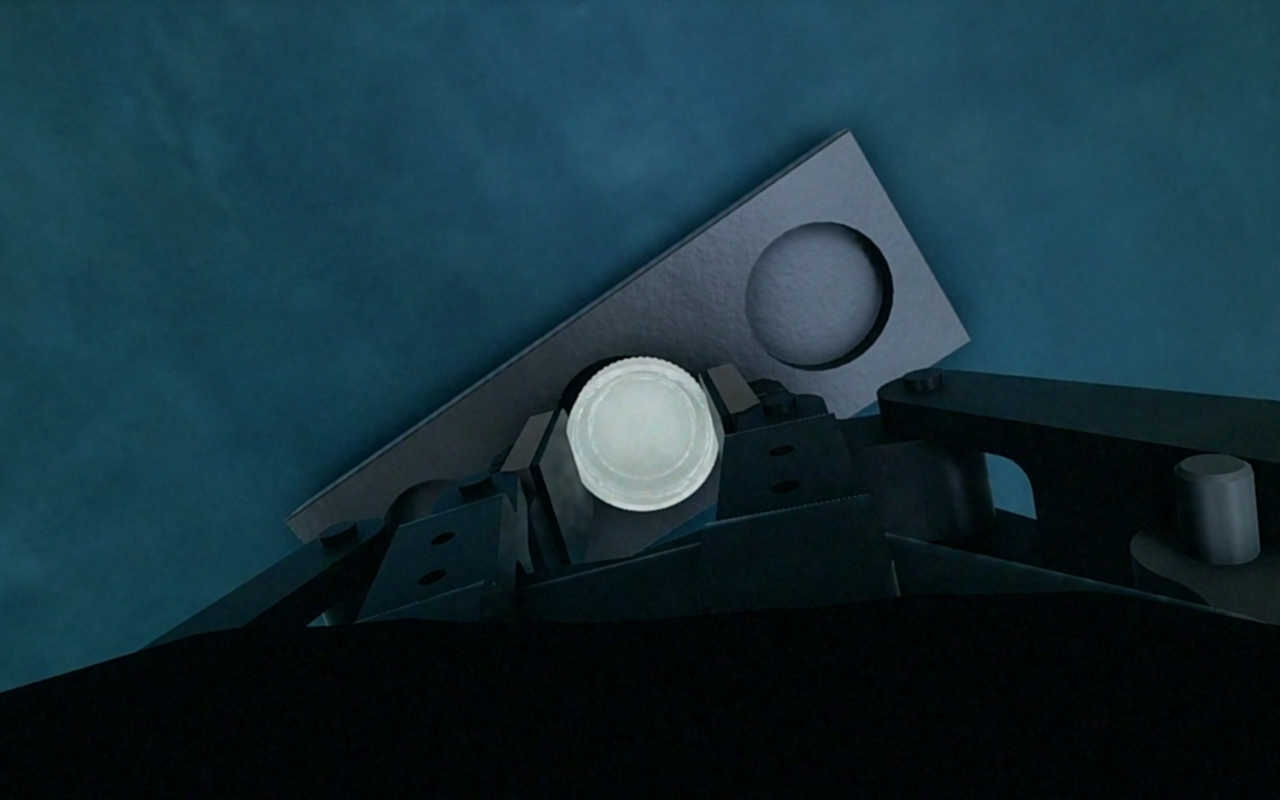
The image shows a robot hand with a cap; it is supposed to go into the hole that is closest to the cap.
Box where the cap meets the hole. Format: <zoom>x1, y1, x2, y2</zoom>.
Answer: <zoom>500, 260, 810, 570</zoom>
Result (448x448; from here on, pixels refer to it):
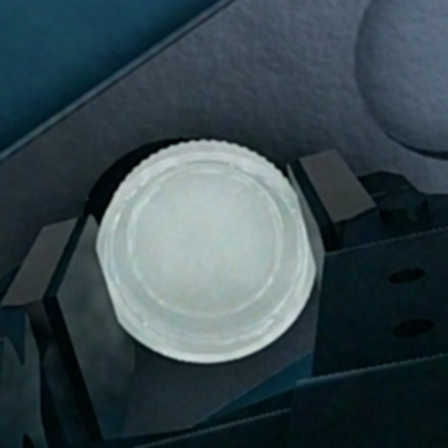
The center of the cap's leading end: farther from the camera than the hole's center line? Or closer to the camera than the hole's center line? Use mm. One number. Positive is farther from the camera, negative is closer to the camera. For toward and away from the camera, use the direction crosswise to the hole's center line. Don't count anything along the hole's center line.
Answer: -0.6
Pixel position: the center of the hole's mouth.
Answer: (182, 239)
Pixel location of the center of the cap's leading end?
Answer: (205, 237)
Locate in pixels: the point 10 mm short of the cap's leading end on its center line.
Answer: (206, 257)
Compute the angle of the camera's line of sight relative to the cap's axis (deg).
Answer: 16 degrees
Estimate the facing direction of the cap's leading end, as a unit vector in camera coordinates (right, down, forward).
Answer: [-0.01, -0.24, 0.97]
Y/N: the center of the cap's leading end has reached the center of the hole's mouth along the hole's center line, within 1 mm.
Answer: Yes
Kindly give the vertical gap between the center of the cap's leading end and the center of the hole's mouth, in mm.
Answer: 0.7 mm
